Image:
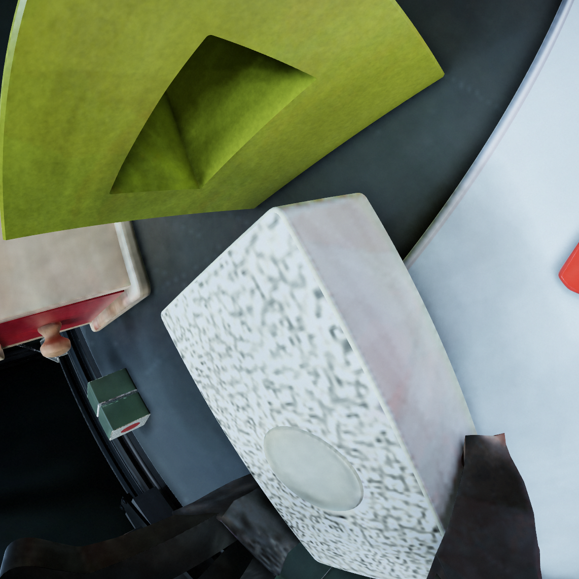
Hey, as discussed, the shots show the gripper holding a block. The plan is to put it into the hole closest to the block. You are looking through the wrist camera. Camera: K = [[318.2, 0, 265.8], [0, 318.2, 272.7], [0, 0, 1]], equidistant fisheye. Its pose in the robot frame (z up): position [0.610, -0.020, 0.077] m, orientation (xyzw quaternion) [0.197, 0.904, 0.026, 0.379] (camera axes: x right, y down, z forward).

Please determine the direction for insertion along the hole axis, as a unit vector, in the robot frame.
[0.00, -1.00, 0.00]
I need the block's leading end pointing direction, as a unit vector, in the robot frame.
[0.09, -0.99, 0.08]
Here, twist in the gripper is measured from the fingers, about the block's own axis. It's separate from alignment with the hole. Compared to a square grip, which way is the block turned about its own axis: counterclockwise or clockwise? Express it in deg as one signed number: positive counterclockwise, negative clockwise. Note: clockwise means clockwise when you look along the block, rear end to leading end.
0.4
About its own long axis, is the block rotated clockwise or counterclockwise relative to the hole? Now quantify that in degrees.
1.1° counterclockwise
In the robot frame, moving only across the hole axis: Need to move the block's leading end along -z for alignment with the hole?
No
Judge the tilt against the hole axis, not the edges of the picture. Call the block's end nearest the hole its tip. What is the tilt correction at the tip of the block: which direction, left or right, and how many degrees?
Right, 6.9°
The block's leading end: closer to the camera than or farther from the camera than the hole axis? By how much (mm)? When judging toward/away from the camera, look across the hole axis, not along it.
4 mm farther
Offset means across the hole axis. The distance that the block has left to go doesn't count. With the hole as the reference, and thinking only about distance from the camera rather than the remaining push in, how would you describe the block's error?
Further from the camera than the target
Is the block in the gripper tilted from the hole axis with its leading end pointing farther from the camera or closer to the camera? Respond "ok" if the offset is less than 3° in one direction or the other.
ok
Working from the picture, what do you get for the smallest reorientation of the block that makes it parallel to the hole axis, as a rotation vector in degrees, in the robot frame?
[5, 0, -5]
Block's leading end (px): [250, 256]
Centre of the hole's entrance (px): [201, 134]
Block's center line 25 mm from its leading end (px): [322, 385]
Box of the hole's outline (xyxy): [107, 33, 317, 194]
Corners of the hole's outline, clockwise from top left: [206, 33], [317, 78], [200, 188], [107, 194]
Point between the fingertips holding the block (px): [396, 469]
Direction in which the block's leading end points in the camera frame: [-0.48, -0.87, 0.11]
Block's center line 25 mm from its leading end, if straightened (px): [306, 393]
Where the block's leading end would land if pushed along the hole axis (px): [205, 143]
